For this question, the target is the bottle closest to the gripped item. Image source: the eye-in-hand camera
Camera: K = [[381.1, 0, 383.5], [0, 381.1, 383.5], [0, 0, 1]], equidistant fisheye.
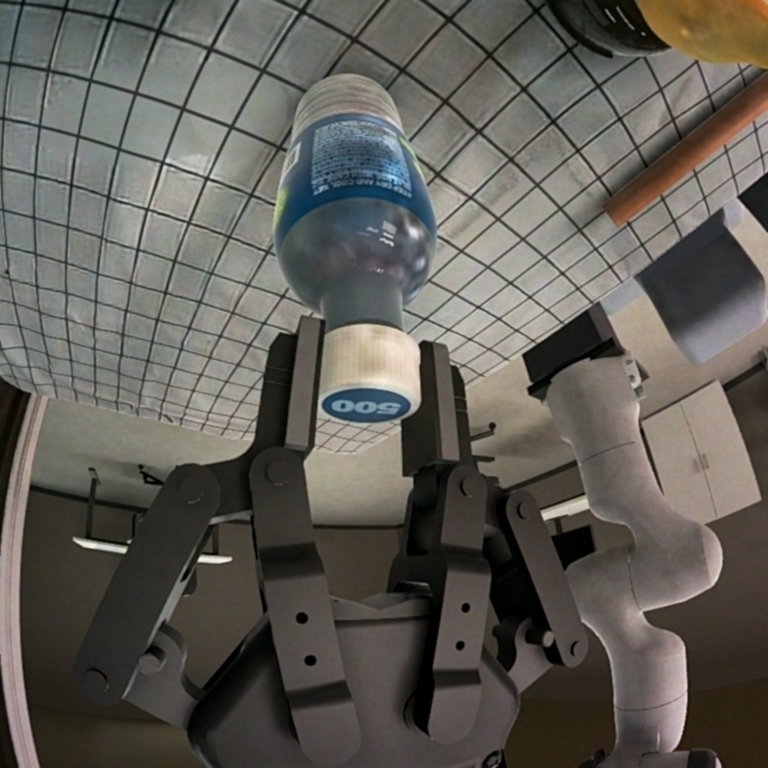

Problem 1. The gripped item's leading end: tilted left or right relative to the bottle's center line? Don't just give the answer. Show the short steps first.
Leading end at (366, 354)
10 mm back along its center line: (366, 384)
If it were straight, that would be at (369, 383)
The difference has a component of 3.2 px left
At about 3.52 px/mm, that's 3.2 / 3.52 = 0.9 mm
Its back end leans asin(0.9 / 10) = 5° that way, so its leading end points right
=> Right

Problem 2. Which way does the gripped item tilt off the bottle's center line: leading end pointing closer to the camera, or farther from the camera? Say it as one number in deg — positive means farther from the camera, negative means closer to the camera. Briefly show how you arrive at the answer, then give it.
Leading end at (366, 354)
10 mm back along its center line: (366, 384)
If it were straight, that would be at (369, 383)
The difference has a component of 1.0 px farther from the camera
At about 1.74 px/mm, that's 1.0 / 1.74 = 0.6 mm
Its back end leans asin(0.6 / 10) = 3° that way, so its leading end points closer to the camera
=> -3

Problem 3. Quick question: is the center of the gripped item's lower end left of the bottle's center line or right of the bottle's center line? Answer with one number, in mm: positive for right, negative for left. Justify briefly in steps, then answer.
Leading end at (366, 354), bottle at (364, 344)
Gap along the axis ≈ 3.2 mm
Pushed straight on, it lands at (365, 345)
Its miss has a component of 0.9 px right
Scale that way ≈ 3.32 px/mm
Offset = 0.9 / 3.32 = 0.3 mm
=> +0.3
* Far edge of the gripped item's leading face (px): (369, 378)
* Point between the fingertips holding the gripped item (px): (366, 362)
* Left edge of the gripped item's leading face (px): (314, 355)
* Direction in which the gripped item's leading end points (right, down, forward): [-0.01, -0.90, 0.44]
